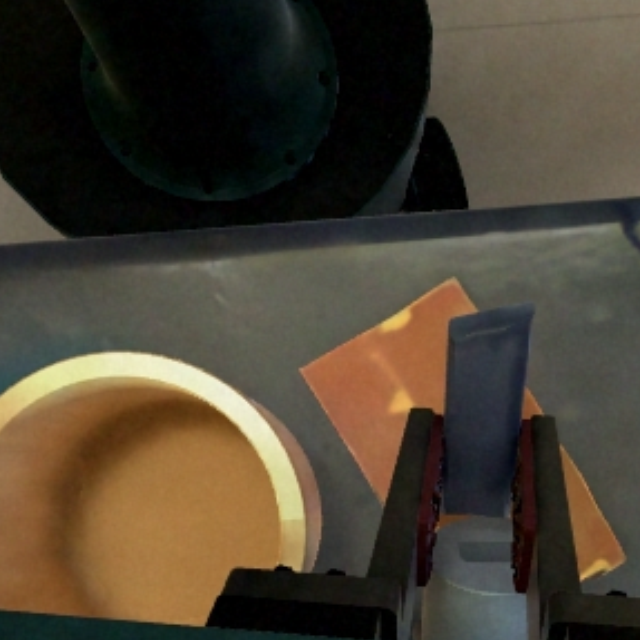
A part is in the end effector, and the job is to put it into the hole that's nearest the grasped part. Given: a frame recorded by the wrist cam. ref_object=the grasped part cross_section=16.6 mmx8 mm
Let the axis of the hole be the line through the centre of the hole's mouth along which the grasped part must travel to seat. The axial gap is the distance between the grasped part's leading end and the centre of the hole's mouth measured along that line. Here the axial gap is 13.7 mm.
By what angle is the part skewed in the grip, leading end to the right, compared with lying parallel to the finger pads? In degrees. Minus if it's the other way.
0.0
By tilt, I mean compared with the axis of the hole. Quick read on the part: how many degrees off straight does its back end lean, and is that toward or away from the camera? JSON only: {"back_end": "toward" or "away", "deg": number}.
{"back_end": "toward", "deg": 9.8}
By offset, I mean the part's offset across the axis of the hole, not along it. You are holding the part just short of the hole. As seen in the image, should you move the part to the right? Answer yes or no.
Yes
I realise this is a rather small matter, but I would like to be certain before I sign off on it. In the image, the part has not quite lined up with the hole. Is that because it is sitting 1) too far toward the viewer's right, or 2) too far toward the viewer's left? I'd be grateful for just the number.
2
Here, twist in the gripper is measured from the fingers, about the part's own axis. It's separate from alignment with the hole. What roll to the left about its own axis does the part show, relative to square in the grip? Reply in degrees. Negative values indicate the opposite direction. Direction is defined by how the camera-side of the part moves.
0.1
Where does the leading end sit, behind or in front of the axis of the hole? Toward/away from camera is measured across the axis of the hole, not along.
In front
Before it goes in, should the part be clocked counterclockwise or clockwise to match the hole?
counterclockwise
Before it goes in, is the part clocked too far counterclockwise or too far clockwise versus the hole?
clockwise
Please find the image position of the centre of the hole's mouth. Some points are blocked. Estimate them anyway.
(494, 552)
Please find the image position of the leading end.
(474, 510)
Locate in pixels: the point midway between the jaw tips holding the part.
(479, 446)
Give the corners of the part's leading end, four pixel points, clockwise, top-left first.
(441, 497), (509, 502), (509, 523), (438, 518)
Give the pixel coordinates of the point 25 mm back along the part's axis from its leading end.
(481, 422)
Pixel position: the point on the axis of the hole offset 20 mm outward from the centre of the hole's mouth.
(500, 481)
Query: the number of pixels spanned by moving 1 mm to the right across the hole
4.0
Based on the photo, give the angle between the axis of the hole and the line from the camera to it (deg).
57.2
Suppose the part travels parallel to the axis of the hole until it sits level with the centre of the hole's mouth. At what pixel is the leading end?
(471, 558)
